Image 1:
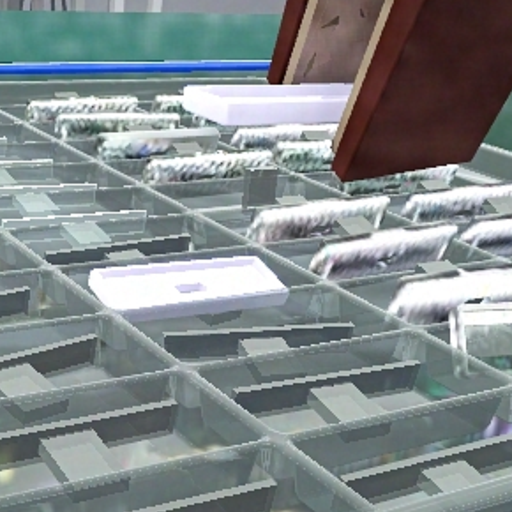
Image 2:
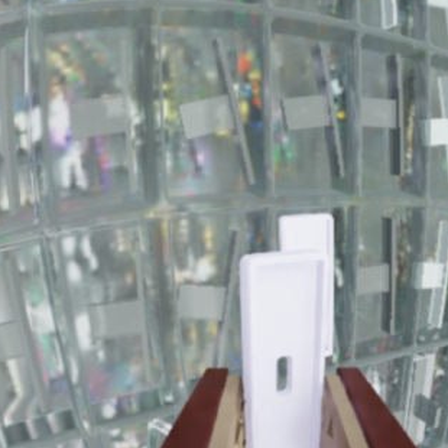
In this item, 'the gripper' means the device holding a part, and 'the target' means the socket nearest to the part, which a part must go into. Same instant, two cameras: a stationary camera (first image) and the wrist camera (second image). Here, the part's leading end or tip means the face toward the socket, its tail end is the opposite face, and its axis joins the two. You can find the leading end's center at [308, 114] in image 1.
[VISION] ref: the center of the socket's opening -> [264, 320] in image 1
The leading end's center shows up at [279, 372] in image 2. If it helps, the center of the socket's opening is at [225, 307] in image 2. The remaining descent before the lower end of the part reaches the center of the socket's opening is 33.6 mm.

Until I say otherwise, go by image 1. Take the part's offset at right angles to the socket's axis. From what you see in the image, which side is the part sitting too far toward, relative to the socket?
The right
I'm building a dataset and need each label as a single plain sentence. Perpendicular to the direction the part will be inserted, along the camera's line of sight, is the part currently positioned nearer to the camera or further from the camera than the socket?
It is positioned nearer to the camera.
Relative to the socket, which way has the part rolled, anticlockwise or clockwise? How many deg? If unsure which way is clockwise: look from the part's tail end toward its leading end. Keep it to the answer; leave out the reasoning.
1° clockwise
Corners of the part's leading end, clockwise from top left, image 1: [179, 108], [378, 103], [430, 119], [224, 126]
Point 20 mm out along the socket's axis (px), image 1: [278, 198]
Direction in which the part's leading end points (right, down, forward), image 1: [-0.08, 0.91, 0.40]
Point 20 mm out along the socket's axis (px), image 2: [266, 336]
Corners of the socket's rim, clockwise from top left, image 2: [169, 217], [267, 208], [272, 381], [188, 402]
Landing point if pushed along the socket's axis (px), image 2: [206, 311]
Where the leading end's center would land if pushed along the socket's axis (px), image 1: [281, 330]
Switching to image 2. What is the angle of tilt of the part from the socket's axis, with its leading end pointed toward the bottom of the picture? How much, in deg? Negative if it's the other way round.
0
